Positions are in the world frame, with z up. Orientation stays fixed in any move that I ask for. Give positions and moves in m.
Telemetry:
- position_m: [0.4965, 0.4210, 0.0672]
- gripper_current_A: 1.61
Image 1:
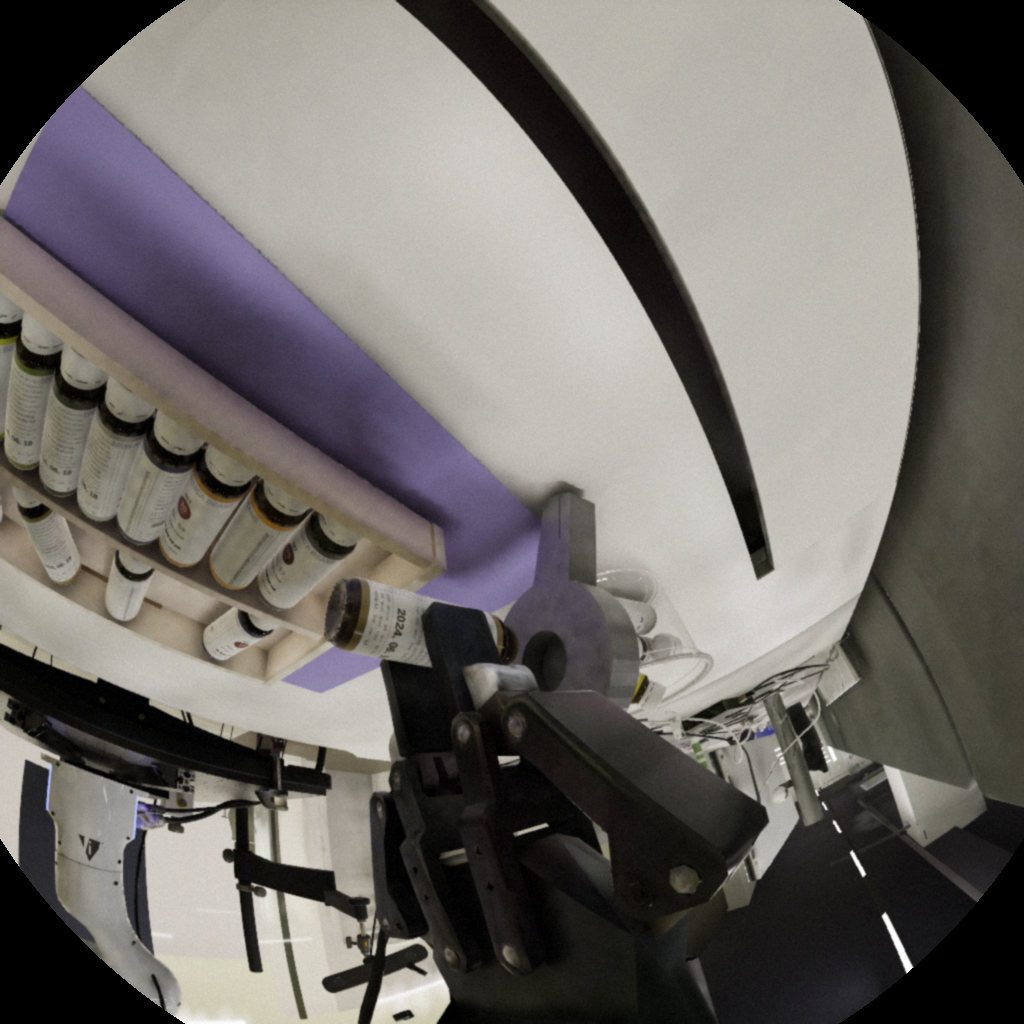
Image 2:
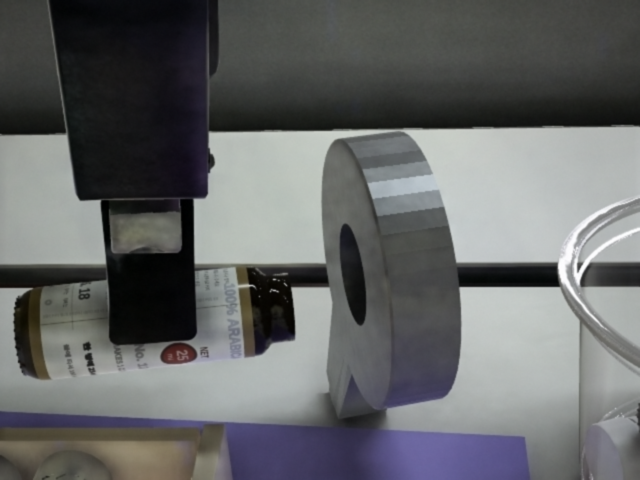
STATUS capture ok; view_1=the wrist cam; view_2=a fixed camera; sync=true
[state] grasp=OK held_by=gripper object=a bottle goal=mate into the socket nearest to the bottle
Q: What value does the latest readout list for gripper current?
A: 1.61 A
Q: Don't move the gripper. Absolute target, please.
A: [0.4965, 0.4210, 0.0672]
